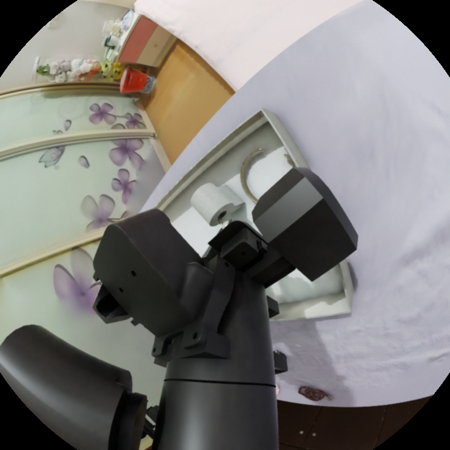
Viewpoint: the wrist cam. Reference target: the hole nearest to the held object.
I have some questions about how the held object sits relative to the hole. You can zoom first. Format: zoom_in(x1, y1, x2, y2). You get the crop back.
zoom_in(160, 160, 260, 260)
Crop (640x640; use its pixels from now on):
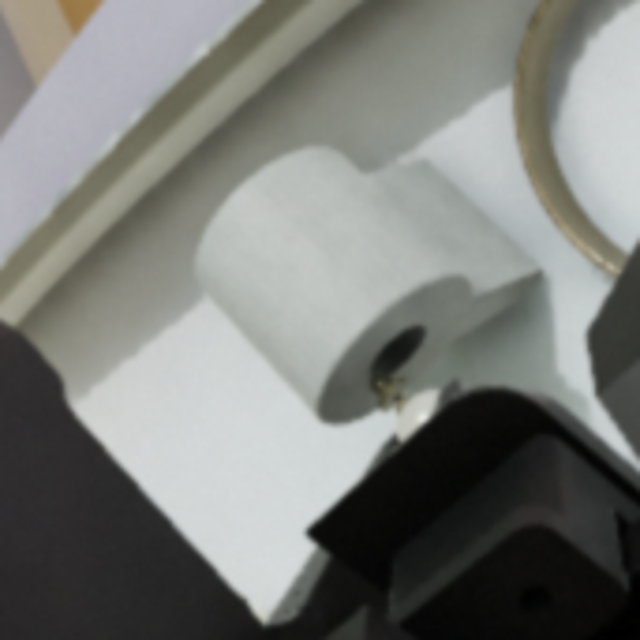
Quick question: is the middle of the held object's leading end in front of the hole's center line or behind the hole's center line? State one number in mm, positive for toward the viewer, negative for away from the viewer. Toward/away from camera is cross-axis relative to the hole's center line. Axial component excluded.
2.3
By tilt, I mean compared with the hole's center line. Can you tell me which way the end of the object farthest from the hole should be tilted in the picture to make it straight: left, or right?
Left
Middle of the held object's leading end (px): (373, 378)
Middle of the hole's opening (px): (397, 352)
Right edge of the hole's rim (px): (424, 327)
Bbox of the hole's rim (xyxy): [369, 325, 425, 379]
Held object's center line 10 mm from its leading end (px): (417, 414)
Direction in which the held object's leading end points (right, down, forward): [-0.75, -0.61, 0.26]
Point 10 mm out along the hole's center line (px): (435, 392)
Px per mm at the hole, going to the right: 5.8
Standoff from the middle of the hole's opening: 1.3 mm
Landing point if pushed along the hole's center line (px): (368, 373)
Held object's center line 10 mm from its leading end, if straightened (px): (411, 419)
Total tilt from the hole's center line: 8 degrees
